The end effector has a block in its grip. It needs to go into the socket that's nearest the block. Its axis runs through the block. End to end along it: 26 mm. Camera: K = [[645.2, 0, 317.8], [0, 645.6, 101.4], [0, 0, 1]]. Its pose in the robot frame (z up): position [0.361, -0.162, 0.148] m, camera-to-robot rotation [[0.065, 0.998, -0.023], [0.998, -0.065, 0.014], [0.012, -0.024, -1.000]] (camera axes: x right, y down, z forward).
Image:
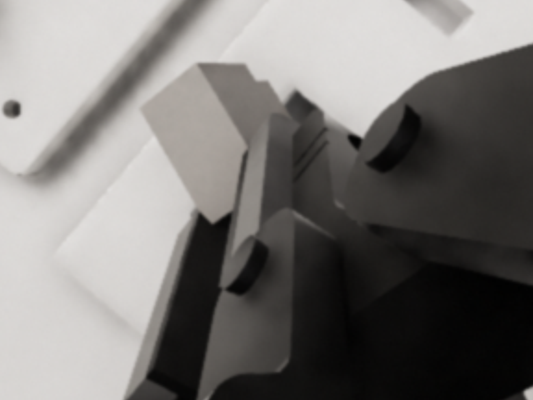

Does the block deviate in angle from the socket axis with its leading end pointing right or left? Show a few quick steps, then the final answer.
Leading end at [274, 129]
20 mm back along its center line: [221, 140]
If it were straight, that would be at [267, 131]
The difference has a component of 46.7 px left
At about 6.48 px/mm, that's 46.7 / 6.48 = 7.2 mm
Its rear end leans asin(7.2 / 20) = 21° that way, so its leading end points right
Answer: right

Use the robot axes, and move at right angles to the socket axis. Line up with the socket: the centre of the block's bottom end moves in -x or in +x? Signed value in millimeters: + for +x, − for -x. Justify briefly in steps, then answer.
Move right ≈ 7.4 mm, along [0.07, 1.00, 0.00]
Move down in the image ≈ 1.4 mm, along [1.00, -0.07, 0.00]
x: 7.4 × 0.07 + 1.4 × 1.0 = 1.9 mm
Answer: 1.9

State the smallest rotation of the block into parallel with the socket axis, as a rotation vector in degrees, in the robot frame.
[-21, -3, 0]

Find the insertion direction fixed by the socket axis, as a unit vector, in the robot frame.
[0.00, 0.00, -1.00]

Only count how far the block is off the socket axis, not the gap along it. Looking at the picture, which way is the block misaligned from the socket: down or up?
Up

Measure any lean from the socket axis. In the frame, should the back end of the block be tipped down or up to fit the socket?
up

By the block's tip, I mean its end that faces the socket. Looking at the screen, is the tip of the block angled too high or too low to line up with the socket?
Too high

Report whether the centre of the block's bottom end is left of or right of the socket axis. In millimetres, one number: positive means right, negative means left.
-7.4

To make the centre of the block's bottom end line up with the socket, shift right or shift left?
right
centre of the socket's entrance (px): [314, 134]
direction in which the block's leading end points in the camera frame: [0.35, -0.05, 0.94]
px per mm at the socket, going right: 4.8

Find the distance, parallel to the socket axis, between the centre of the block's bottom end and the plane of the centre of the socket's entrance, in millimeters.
Hard to tell from nearly end-on: roughly 5 to 20 mm. A look from the side would help.
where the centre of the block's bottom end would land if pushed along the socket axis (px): [278, 128]
